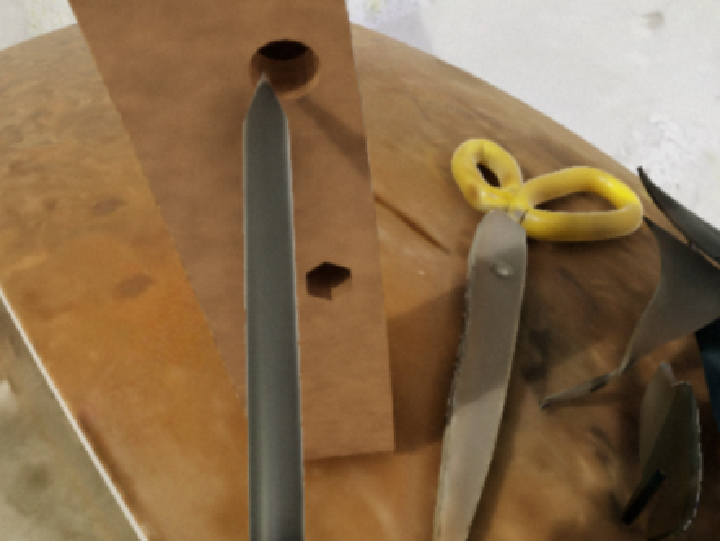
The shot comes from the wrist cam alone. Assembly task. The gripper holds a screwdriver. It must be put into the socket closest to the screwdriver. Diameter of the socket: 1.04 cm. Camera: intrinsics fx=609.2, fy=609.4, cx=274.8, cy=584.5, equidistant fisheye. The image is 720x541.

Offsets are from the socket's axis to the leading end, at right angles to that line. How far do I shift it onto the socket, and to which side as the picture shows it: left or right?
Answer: 3 mm to the right
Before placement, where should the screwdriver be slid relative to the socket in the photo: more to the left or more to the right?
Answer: It should be slid more to the right.
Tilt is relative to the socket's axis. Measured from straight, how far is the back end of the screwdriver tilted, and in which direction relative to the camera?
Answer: 21.3°, away from the camera
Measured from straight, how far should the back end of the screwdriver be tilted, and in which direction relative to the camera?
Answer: 21.3°, toward the camera
